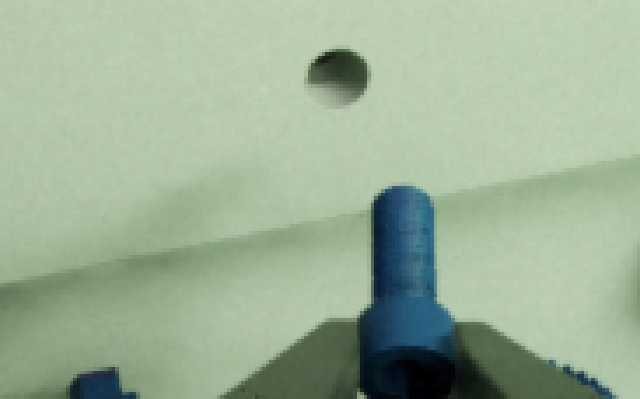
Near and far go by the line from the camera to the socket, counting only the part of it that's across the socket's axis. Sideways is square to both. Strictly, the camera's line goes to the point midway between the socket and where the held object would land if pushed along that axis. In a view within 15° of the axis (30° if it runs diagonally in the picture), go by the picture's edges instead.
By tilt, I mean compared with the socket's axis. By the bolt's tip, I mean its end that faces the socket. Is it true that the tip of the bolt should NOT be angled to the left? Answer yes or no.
no

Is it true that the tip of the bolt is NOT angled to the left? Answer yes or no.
yes

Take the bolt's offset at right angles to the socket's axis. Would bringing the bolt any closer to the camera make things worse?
No

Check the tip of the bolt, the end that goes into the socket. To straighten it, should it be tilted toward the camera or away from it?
Away from it

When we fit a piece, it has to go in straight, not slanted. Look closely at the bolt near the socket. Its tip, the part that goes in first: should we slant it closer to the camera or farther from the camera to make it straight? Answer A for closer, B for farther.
B
